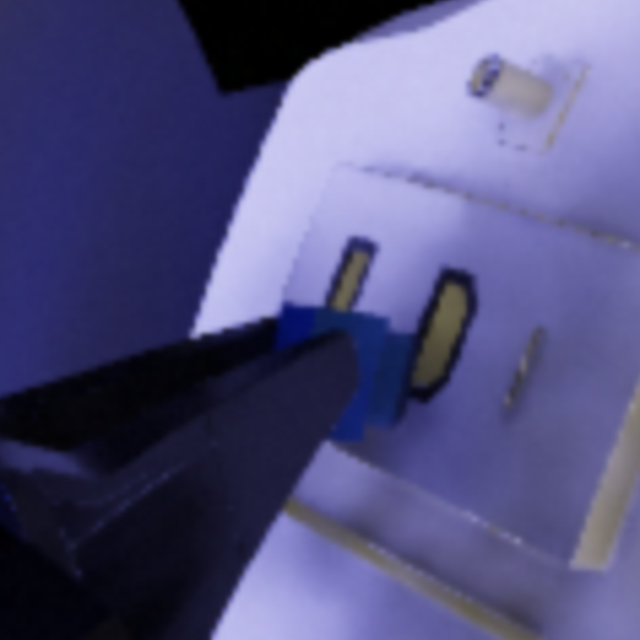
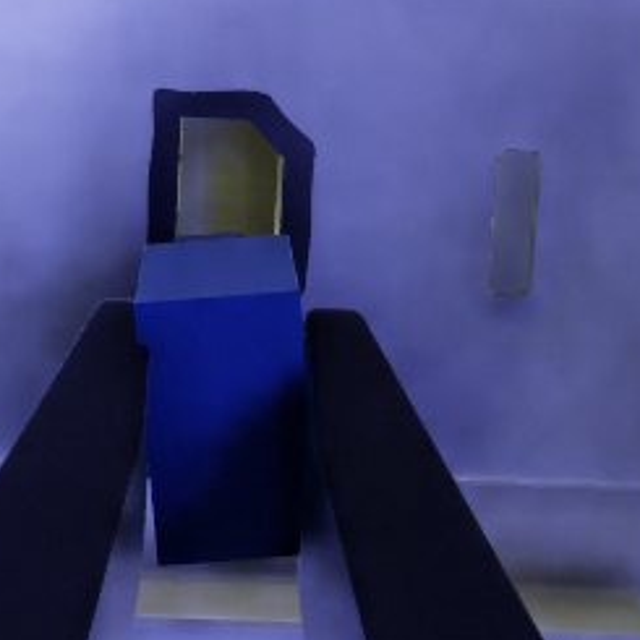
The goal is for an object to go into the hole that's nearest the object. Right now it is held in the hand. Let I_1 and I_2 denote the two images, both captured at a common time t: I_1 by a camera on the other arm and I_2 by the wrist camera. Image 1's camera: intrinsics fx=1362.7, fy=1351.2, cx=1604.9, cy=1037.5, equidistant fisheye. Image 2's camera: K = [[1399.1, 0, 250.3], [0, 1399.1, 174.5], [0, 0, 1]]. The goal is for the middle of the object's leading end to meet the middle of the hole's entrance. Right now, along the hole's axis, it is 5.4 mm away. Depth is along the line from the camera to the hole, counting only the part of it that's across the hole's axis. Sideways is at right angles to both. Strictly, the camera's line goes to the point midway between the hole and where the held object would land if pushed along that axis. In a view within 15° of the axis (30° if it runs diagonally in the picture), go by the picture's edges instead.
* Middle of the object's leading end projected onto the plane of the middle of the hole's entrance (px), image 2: (224, 304)
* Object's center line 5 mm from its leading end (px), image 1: (379, 378)
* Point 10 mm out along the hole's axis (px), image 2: (229, 235)

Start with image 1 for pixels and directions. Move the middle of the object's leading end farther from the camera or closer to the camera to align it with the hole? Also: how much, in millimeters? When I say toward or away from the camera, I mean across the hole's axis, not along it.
0.9 mm closer
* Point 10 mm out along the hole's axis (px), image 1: (399, 327)
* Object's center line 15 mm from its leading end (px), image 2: (225, 376)
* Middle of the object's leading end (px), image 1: (399, 380)
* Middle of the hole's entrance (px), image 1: (439, 336)
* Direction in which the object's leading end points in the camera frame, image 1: [0.03, -0.29, 0.96]
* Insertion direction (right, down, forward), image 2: [-0.02, -0.15, 0.99]
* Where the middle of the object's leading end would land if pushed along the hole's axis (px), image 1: (421, 384)
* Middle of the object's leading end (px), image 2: (224, 319)
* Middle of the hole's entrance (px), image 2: (228, 215)
